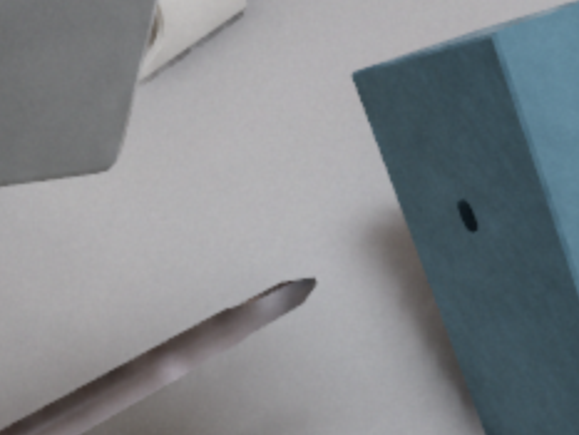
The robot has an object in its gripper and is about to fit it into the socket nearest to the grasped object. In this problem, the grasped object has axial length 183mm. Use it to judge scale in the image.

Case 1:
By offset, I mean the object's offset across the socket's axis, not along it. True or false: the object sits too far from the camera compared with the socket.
False

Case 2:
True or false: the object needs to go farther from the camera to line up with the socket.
True

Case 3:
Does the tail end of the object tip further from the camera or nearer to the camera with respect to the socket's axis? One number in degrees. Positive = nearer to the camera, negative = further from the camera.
15

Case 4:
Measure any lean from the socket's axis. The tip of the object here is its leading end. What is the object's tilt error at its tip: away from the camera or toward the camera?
The tip is off by 15° away from the camera.

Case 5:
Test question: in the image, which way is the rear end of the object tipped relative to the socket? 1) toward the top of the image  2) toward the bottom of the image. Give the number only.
2
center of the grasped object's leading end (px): (315, 280)
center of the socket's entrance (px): (467, 216)
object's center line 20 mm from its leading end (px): (192, 348)
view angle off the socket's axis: 69°
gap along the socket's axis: 27.3 mm
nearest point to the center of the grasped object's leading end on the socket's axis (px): (307, 284)
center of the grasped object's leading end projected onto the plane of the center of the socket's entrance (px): (479, 209)
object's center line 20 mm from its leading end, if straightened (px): (176, 339)
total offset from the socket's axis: 5.6 mm
